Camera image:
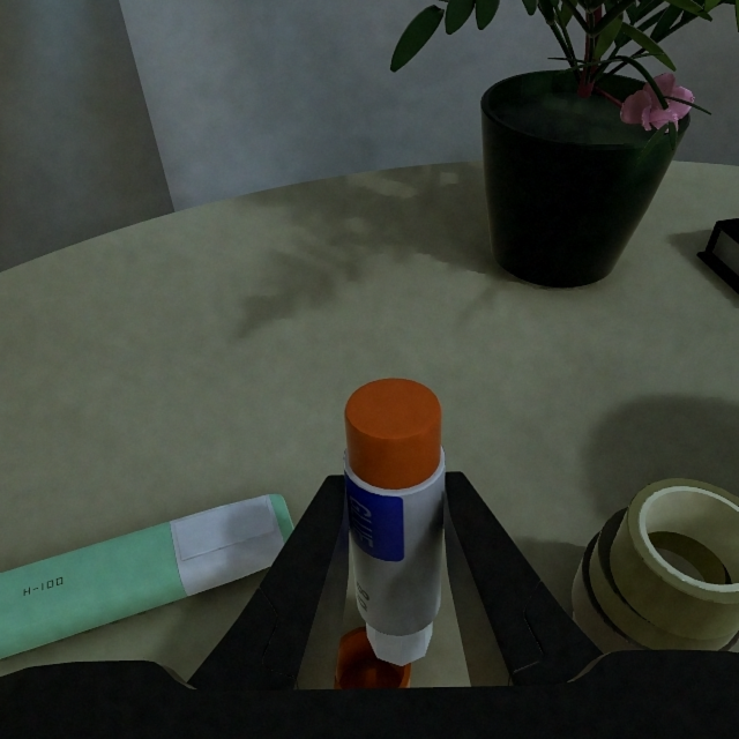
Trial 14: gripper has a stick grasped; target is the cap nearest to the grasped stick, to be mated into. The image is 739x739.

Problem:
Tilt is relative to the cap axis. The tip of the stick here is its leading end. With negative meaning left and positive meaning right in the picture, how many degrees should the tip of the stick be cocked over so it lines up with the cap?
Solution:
-2°

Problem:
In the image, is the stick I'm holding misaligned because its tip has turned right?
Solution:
Yes

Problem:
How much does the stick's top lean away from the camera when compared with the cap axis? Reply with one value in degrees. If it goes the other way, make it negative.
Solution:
+6

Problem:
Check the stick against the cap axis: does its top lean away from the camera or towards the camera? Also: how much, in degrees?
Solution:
6° away

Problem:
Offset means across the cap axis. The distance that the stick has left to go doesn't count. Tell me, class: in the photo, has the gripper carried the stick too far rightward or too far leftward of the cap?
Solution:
It has carried it too far rightward.

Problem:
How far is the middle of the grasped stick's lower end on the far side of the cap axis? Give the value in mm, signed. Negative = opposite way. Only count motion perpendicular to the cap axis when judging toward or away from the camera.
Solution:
+5.5
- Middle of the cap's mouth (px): [369, 665]
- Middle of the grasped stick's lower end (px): [399, 634]
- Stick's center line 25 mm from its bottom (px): [397, 576]
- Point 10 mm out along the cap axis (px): [369, 648]
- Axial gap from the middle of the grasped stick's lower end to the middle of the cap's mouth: 5.8 mm
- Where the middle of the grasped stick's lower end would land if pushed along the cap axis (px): [399, 644]
